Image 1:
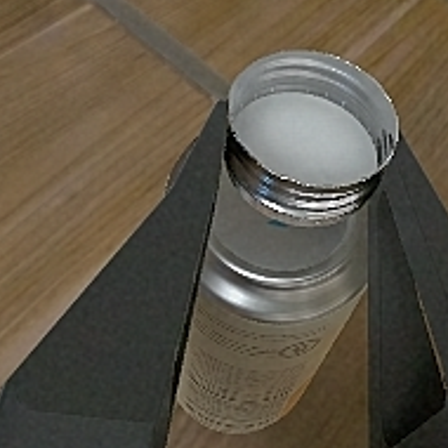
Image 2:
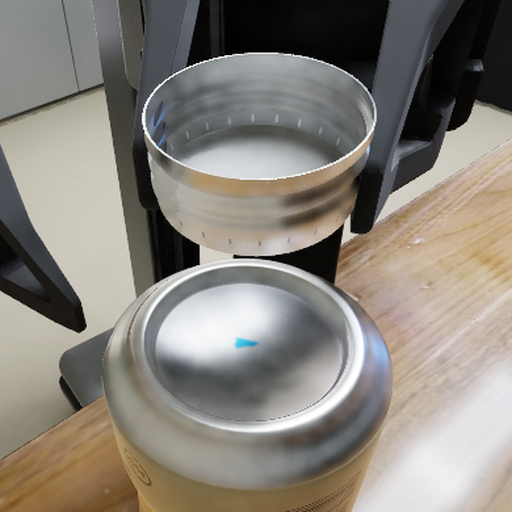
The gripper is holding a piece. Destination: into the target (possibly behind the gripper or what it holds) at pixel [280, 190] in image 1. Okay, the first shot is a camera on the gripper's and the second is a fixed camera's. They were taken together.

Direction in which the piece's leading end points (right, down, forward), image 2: [0.06, 0.63, 0.77]
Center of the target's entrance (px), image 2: [246, 333]
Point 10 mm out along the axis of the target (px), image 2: [248, 301]
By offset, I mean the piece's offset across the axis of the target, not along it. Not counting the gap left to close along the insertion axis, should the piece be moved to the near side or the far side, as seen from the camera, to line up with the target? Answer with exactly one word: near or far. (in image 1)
far
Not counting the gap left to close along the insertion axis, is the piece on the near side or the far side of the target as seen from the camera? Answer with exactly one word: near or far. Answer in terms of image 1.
near
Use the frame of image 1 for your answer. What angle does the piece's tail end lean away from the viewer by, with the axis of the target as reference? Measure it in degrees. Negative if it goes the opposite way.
5
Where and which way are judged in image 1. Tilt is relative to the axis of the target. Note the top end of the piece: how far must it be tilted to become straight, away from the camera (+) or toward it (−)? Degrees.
-5°
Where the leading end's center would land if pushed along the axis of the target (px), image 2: [249, 306]
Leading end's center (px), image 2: [255, 190]
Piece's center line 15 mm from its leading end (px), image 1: [312, 116]
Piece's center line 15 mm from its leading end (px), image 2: [257, 118]
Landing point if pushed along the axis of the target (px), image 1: [282, 218]
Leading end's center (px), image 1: [300, 157]
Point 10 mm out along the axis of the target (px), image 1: [285, 172]
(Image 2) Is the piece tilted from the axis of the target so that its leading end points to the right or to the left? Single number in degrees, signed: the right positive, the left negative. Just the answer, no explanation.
1
